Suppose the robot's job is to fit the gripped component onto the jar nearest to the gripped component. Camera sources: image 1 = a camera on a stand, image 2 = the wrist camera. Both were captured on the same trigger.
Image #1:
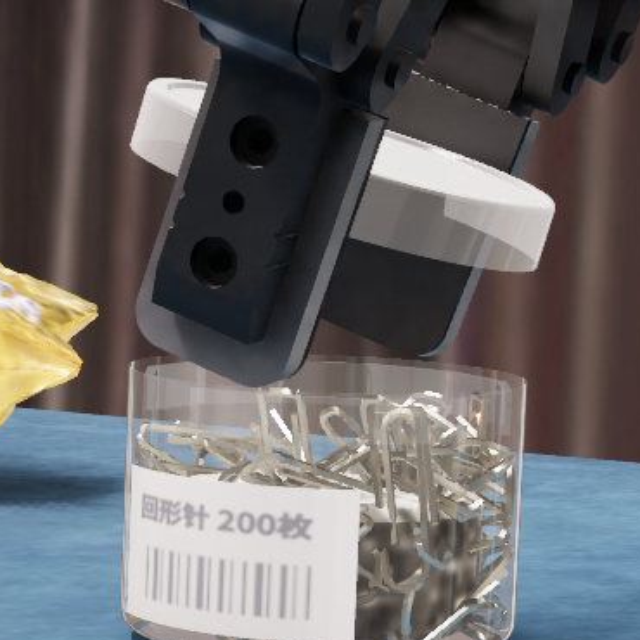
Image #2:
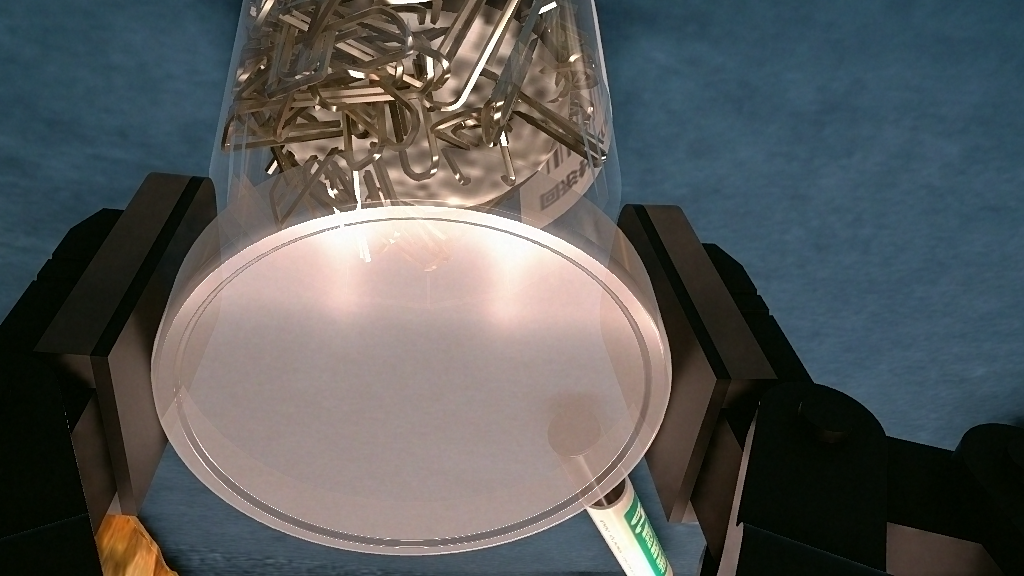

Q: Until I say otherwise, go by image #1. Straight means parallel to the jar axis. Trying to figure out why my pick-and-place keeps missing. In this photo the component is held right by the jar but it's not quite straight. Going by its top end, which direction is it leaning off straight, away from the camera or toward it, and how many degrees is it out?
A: Toward the camera, 4°
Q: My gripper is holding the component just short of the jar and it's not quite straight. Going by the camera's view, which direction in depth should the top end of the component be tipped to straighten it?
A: Away from the camera
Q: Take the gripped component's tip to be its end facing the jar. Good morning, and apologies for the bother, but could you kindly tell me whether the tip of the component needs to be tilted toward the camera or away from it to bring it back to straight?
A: Toward
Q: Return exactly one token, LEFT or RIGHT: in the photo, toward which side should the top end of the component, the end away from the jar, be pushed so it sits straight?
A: LEFT
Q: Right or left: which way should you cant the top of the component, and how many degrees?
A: Left, 14 degrees
